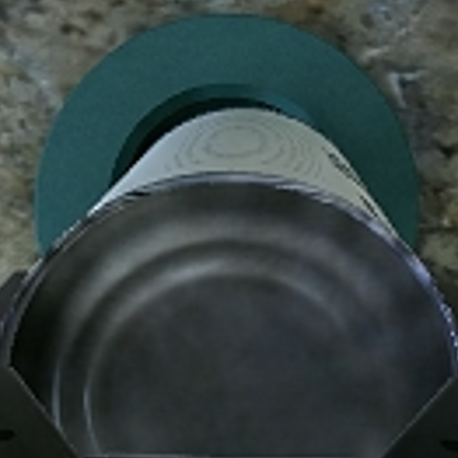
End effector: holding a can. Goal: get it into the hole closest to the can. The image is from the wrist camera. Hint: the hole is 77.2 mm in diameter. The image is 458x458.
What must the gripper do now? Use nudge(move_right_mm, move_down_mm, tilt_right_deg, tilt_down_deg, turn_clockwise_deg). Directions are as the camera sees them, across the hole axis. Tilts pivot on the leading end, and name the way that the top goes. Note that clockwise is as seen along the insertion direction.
nudge(-5.8, -10.7, 1, -15, 0)
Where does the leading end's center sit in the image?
[244, 231]
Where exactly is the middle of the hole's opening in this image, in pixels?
[226, 199]
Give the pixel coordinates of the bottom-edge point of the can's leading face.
[244, 352]
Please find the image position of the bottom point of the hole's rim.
[226, 320]
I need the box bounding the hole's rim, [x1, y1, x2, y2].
[108, 82, 345, 320]
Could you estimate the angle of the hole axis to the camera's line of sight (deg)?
4
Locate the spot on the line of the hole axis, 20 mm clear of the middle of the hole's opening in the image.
[224, 195]
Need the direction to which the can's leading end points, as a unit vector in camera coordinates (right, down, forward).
[0.00, -0.12, 0.99]
